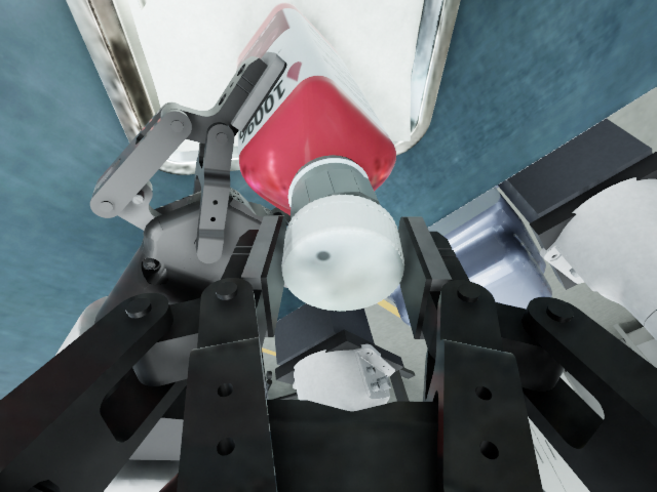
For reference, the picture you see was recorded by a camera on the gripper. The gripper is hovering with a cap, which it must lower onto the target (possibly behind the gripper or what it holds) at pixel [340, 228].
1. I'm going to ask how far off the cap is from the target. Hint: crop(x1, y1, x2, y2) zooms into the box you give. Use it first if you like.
crop(260, 170, 430, 340)
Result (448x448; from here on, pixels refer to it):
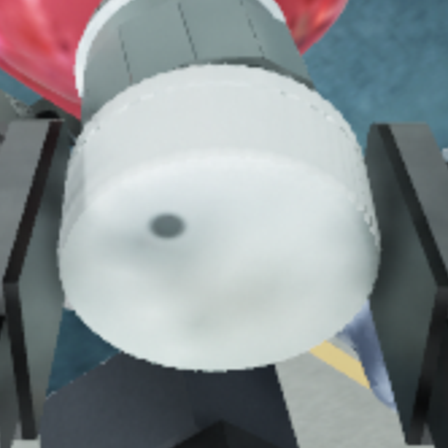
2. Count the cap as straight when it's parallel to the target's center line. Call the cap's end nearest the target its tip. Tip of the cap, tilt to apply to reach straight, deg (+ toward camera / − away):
6°
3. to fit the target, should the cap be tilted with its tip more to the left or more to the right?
left
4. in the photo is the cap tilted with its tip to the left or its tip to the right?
right
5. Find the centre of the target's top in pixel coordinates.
(211, 154)
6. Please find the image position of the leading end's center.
(214, 184)
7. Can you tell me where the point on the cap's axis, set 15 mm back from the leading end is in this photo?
(218, 263)
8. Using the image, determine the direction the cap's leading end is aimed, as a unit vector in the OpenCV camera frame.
[0.00, -0.68, 0.73]
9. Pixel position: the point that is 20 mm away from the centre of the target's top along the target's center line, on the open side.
(242, 260)
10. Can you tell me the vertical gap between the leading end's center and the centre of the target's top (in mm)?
6 mm
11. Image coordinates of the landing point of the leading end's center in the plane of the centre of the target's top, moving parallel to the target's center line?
(206, 154)
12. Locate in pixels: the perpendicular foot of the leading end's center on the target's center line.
(220, 183)
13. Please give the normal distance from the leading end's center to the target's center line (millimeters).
1 mm
